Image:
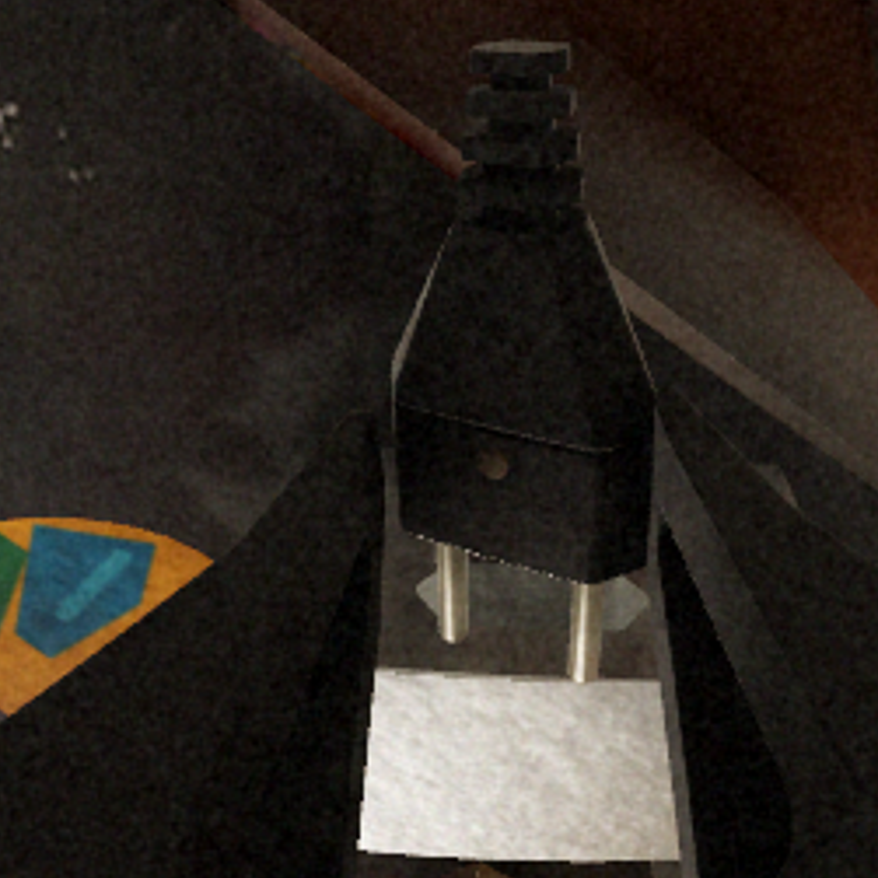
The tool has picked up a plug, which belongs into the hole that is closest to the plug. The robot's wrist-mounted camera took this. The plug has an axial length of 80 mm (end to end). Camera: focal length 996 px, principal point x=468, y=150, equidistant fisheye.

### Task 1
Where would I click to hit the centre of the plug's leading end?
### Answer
x=516, y=660
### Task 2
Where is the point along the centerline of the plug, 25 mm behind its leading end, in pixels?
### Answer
x=519, y=509
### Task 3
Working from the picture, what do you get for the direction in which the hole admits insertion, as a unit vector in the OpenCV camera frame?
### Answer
[-0.05, 0.97, 0.25]
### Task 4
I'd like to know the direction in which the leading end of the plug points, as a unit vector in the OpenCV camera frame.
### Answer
[0.01, 0.97, 0.22]
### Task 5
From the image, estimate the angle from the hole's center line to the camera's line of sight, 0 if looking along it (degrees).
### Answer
50
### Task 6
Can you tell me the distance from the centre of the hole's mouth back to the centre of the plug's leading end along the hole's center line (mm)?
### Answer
3.4
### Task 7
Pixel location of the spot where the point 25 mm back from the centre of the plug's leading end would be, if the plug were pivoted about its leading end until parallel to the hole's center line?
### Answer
x=533, y=512
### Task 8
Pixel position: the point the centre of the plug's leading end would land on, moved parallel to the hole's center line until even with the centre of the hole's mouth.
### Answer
x=514, y=677
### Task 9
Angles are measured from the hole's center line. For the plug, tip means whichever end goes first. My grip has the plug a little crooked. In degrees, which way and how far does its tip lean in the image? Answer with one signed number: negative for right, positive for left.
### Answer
-4°
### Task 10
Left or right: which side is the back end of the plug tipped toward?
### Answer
Left
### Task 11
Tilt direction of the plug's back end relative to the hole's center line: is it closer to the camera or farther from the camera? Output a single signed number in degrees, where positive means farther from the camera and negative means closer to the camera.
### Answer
+1
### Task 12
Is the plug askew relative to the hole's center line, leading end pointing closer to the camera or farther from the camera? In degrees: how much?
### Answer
1° closer
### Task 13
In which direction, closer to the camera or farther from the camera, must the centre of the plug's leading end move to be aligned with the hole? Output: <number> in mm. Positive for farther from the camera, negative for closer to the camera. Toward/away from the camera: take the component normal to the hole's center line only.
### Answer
+18.2
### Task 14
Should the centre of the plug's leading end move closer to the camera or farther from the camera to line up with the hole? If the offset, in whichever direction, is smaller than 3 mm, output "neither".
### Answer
farther
